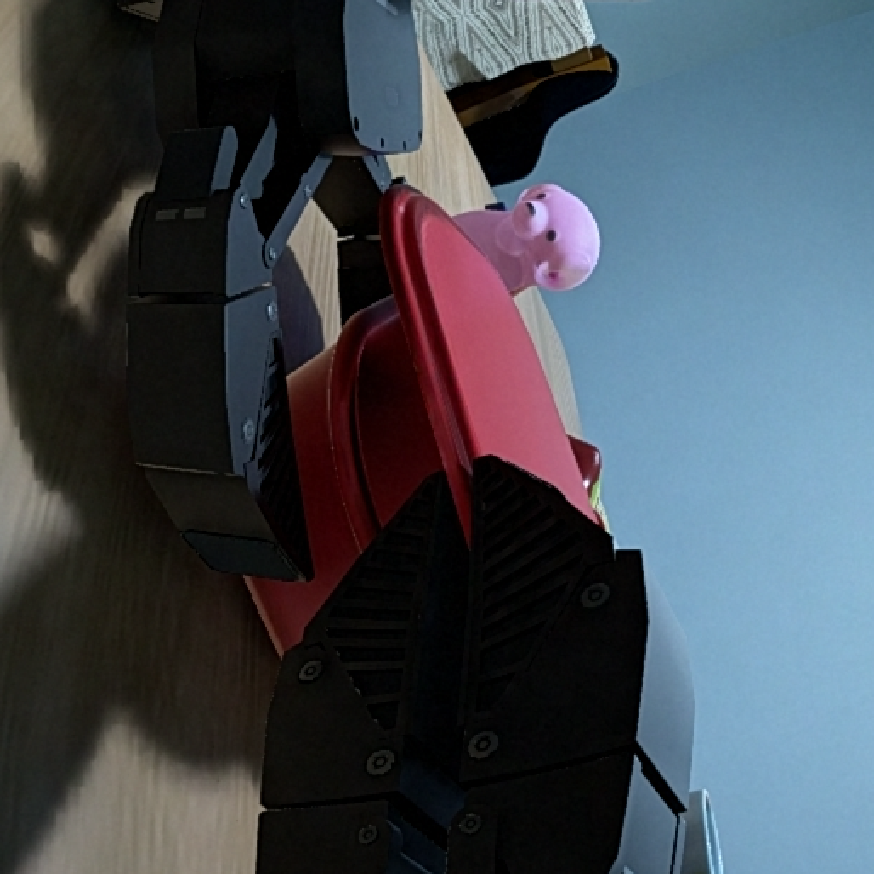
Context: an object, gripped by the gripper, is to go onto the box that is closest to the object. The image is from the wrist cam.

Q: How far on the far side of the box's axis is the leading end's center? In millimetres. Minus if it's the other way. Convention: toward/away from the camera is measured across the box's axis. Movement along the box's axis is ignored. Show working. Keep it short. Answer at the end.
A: Leading end at [511, 446], box at [472, 544]
Gap along the axis ≈ 23.6 mm
Pushed straight on, it lands at [433, 466]
Its miss has a component of 20.6 px to the near side
Scale that way ≈ 1.02 px/mm
Offset = 20.6 / 1.02 = 20.2 mm
Final answer: -20.2

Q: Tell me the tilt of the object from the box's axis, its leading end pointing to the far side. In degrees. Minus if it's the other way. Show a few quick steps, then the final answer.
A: If it were straight, the object would be seen about 78° from end-on
It's seen about 76° from end-on
Its rear end leans 78 - 76 = 2° to the near side, so its leading end points to the far side
Final answer: 2
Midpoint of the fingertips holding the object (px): [486, 512]
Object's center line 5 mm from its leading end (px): [527, 440]
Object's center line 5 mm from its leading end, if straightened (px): [528, 442]
